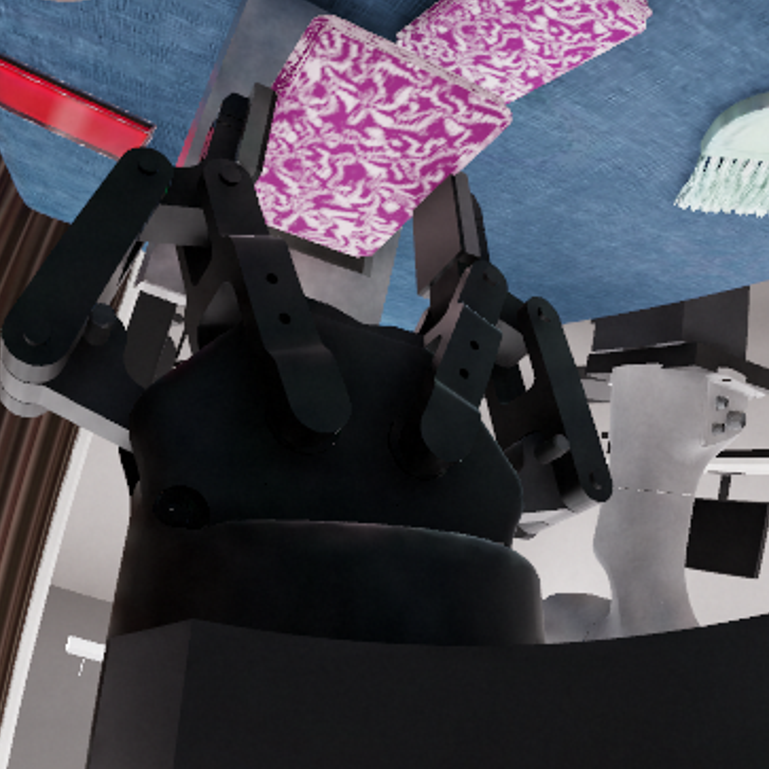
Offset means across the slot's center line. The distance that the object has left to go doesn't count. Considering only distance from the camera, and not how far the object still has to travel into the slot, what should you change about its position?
Move it farther from the camera
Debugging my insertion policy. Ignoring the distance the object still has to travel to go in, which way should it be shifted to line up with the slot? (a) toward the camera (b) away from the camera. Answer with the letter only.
b
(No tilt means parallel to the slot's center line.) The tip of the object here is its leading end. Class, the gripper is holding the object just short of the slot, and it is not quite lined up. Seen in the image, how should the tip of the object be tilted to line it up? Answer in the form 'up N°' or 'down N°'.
up 15.1°
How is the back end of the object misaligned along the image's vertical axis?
Tilted up
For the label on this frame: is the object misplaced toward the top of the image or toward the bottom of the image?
Top
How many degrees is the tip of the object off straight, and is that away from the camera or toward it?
9.6°, toward the camera
